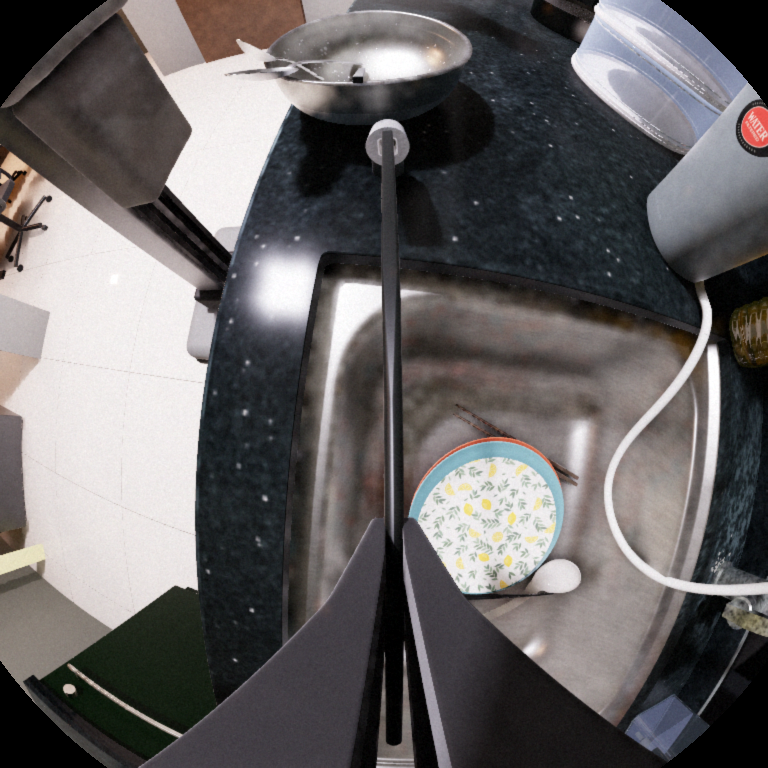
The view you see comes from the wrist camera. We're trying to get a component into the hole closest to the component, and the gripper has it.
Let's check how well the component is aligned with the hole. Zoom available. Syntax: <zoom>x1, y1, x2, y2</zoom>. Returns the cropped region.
<zoom>350, 70, 450, 170</zoom>
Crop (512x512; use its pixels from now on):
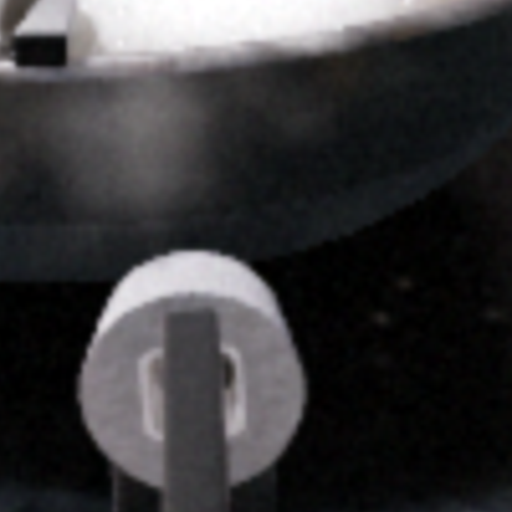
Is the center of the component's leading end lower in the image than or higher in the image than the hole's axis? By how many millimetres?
higher, 9.5 mm
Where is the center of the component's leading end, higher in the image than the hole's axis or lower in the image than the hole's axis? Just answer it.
higher
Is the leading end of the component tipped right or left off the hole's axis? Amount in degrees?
left, 1 deg
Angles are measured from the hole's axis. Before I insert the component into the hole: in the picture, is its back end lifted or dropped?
Dropped
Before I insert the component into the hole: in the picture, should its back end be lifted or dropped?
Lifted
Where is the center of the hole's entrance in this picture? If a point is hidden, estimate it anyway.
(192, 393)
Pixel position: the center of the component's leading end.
(192, 330)
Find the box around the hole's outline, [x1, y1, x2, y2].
[144, 350, 239, 435]
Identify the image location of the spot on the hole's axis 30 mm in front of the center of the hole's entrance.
(192, 442)
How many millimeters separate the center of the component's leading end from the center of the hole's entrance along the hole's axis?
Hard to tell when looking along the axis: probably 0 to 17 mm. A look from the side would help.
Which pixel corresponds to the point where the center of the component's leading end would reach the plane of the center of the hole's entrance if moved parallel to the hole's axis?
(192, 316)
